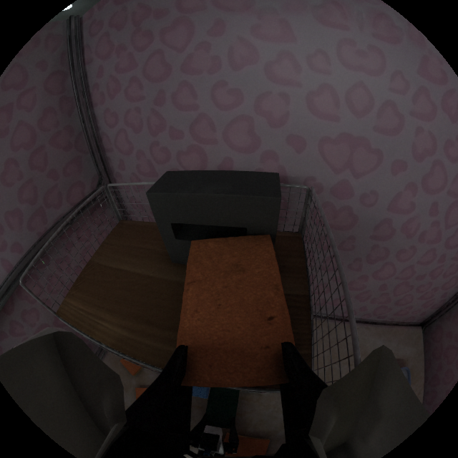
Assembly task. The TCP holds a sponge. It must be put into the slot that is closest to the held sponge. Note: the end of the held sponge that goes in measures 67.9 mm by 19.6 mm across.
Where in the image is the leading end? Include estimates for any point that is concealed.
x=230, y=243
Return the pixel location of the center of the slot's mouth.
x=207, y=234
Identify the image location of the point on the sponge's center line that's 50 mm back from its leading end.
x=232, y=293
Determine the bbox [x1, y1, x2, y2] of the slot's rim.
[169, 222, 246, 246]
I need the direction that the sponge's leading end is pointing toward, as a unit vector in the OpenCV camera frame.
[-0.02, -0.65, 0.76]
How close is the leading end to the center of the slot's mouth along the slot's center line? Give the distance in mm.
7.5 mm
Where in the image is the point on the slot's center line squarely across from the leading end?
x=205, y=240
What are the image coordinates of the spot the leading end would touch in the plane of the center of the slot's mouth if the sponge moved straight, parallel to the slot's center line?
x=232, y=237
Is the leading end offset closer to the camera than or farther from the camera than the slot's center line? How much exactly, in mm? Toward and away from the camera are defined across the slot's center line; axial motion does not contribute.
Closer, 5.9 mm
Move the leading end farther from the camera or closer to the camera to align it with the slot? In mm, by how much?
Farther, 5.9 mm
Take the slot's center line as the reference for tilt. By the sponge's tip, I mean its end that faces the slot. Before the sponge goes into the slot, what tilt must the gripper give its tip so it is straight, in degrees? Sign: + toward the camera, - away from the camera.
+4°
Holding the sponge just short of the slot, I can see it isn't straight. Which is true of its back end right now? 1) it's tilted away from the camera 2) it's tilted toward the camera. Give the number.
2
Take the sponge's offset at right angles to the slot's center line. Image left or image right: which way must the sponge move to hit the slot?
Image left
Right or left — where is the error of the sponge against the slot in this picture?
Right
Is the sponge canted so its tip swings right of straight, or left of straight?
Left
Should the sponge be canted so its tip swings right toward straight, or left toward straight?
Right
